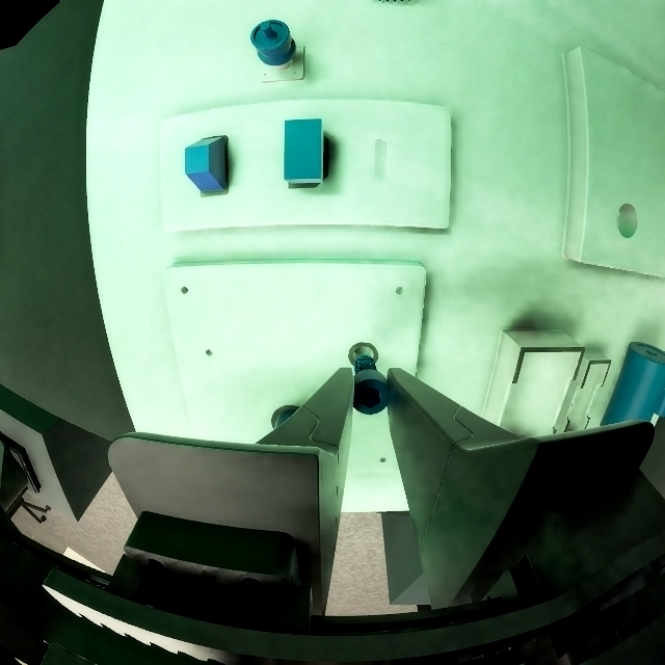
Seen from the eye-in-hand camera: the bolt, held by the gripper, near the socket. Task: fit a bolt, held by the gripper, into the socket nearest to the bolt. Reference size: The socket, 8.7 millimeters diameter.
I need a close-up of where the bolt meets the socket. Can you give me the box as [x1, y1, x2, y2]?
[320, 320, 430, 430]
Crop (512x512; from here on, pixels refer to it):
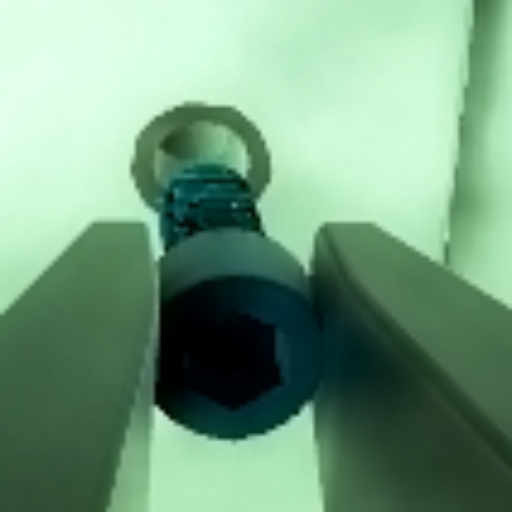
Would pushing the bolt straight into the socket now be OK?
Not yet. Tilt the bolt's back end 5° away from the viewer, pivoting on its leading end. Move the bolt 2.2 mm away from the viewer. Then guide it straight in.
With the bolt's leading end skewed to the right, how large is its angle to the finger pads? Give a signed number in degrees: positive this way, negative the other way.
1
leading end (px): (206, 206)
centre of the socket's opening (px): (200, 165)
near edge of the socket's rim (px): (195, 122)
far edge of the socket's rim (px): (206, 208)
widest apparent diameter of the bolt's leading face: 99 px
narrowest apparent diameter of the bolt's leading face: 90 px
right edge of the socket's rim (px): (248, 159)
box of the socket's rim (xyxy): [152, 122, 248, 208]
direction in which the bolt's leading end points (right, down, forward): [0.03, -0.29, 0.96]
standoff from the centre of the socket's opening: 12.2 mm
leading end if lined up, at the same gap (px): (209, 228)
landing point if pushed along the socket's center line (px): (197, 144)
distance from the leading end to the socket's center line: 2.2 mm
